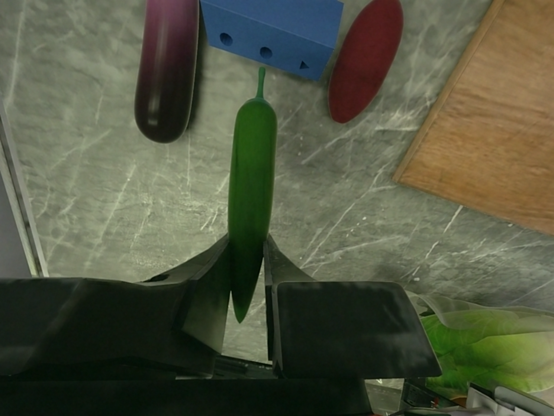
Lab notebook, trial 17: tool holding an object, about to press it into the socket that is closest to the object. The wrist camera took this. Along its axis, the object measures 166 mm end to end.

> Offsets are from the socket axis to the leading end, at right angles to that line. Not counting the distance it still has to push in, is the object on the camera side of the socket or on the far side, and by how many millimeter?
On the far side, 4 mm.
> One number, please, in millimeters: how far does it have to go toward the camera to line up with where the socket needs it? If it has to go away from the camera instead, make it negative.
+4 mm
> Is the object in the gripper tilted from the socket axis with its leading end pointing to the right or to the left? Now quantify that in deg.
9° left
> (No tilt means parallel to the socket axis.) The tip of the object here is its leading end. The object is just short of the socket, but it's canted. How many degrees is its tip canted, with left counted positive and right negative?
+9°
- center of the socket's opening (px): [265, 53]
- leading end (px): [262, 69]
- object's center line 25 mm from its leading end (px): [259, 104]
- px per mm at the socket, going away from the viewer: 1.3
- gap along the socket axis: 9 mm
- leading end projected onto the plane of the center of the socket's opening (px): [265, 57]
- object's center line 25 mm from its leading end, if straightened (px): [253, 102]
